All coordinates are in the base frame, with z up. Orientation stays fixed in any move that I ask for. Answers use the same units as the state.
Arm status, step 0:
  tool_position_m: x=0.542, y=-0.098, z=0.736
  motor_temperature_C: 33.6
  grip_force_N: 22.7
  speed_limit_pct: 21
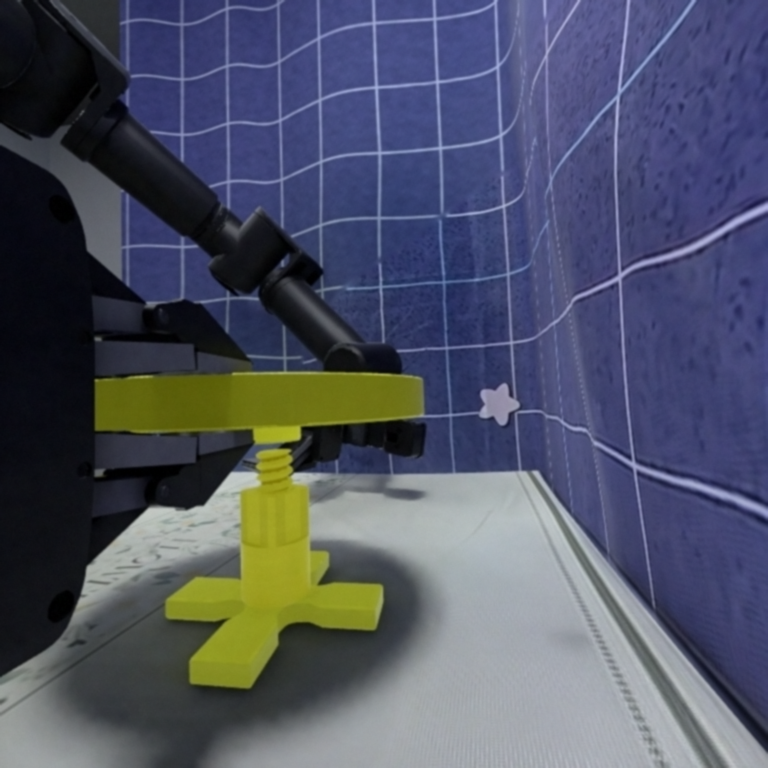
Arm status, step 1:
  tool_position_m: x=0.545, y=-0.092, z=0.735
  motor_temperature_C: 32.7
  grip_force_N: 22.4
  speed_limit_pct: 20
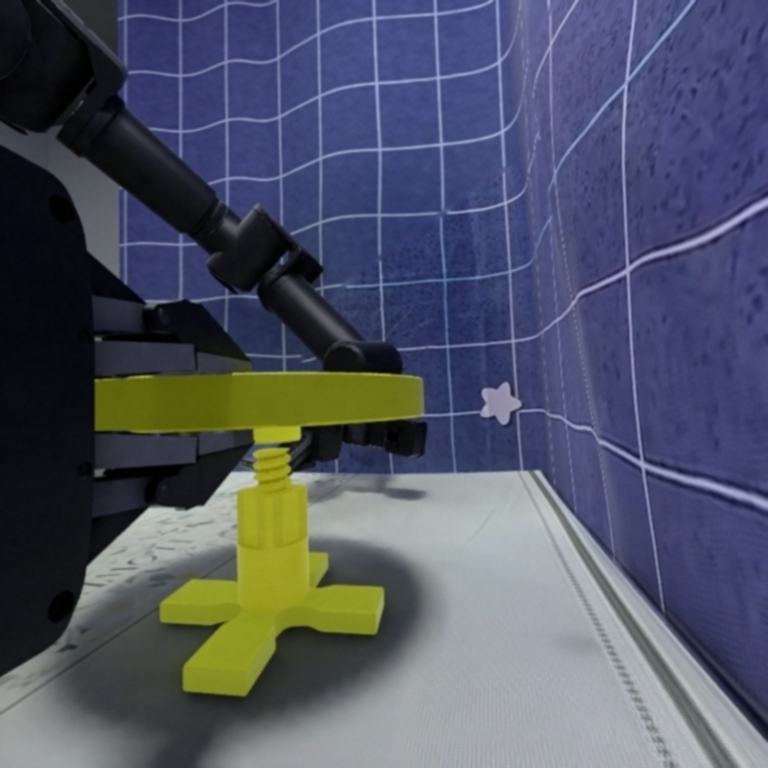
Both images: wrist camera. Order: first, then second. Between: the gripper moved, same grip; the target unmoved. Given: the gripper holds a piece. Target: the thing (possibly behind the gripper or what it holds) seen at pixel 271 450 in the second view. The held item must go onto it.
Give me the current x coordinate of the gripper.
0.545

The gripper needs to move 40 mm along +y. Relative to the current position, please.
x=0.000, y=0.040, z=0.000

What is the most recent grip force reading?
22.4 N
